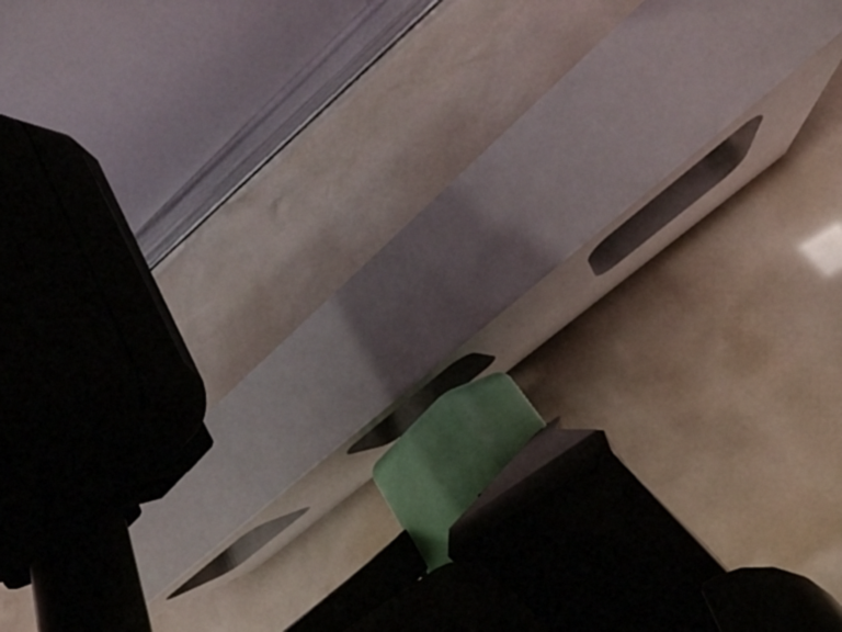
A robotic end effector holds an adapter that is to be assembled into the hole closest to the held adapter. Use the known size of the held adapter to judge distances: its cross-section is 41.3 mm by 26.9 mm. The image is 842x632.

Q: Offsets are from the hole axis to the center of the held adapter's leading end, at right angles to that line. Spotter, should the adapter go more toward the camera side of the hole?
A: No

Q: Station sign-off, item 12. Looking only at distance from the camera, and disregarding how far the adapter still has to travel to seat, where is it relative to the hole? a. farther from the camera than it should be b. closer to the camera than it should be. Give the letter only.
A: b

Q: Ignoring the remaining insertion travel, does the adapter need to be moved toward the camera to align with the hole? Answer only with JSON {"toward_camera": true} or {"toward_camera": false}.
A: {"toward_camera": false}
